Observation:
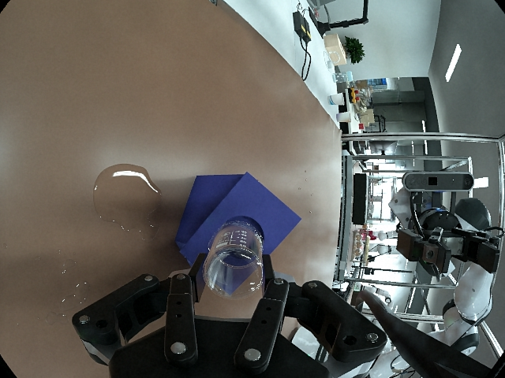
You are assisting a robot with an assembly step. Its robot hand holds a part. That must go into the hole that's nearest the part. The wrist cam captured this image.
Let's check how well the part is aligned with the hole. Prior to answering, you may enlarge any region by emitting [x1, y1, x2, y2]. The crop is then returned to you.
[190, 190, 290, 290]
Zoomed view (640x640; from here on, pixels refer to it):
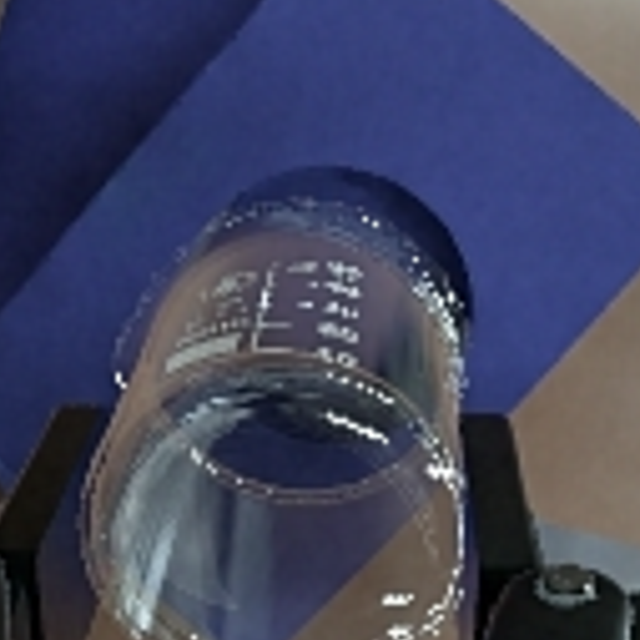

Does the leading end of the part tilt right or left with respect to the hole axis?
Left

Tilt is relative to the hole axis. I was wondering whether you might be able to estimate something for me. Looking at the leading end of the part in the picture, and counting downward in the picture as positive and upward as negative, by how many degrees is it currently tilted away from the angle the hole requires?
-8°
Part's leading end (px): (290, 353)
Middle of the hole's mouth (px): (316, 305)
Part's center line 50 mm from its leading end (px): (261, 514)
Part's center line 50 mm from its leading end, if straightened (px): (227, 459)
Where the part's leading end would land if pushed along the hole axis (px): (317, 306)
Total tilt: 9°
